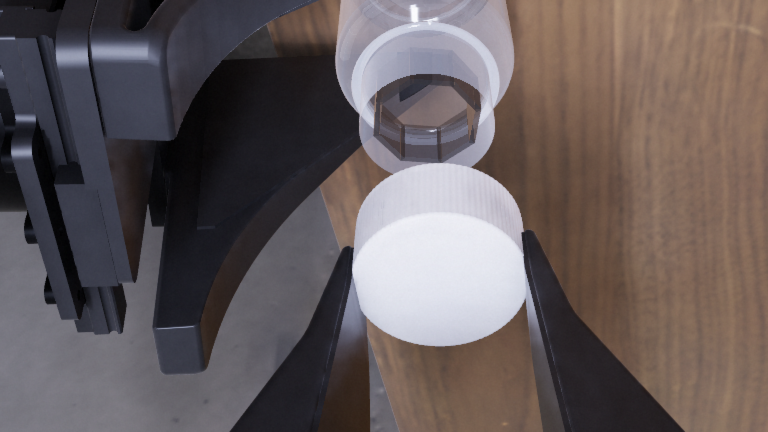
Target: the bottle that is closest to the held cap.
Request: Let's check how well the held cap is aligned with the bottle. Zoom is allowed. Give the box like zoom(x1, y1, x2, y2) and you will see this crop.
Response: zoom(310, 10, 660, 360)
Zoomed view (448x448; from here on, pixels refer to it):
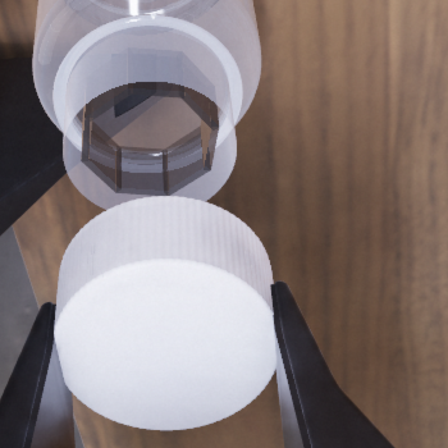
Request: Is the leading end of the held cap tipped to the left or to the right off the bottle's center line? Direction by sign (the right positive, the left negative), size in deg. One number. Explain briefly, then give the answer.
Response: Leading end at [164, 283]
10 mm back along its center line: [165, 320]
If it were straight, that would be at [167, 325]
The difference has a component of 1.4 px to the left
At about 5.99 px/mm, that's 1.4 / 5.99 = 0.2 mm
Its rear end leans asin(0.2 / 10) = 1° that way, so its leading end points to the right
Final answer: 1
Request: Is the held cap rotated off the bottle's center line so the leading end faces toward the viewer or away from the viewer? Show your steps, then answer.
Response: Leading end at [164, 283]
10 mm back along its center line: [165, 320]
If it were straight, that would be at [167, 325]
The difference has a component of 5.0 px toward the viewer
At about 4.05 px/mm, that's 5.0 / 4.05 = 1.2 mm
Its rear end leans asin(1.2 / 10) = 7° that way, so its leading end points away from the viewer
Final answer: away
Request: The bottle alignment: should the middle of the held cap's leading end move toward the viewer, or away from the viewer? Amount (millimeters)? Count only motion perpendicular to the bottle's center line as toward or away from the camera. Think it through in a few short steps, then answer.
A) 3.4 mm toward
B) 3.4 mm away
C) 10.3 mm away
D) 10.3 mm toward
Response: Leading end at [164, 283], bottle at [149, 144]
Gap along the axis ≈ 25.9 mm
Pushed straight on, it lands at [159, 187]
Its miss has a component of 42.8 px away from the viewer
Scale that way ≈ 4.14 px/mm
Offset = 42.8 / 4.14 = 10.3 mm
Final answer: D
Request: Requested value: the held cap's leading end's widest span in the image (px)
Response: 213 px
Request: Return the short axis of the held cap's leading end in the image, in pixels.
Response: 166 px
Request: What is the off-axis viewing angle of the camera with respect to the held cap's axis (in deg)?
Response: 38°
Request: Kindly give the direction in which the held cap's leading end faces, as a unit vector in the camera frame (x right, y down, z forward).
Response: [0.04, -0.61, 0.79]
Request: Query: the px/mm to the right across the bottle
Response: 5.4
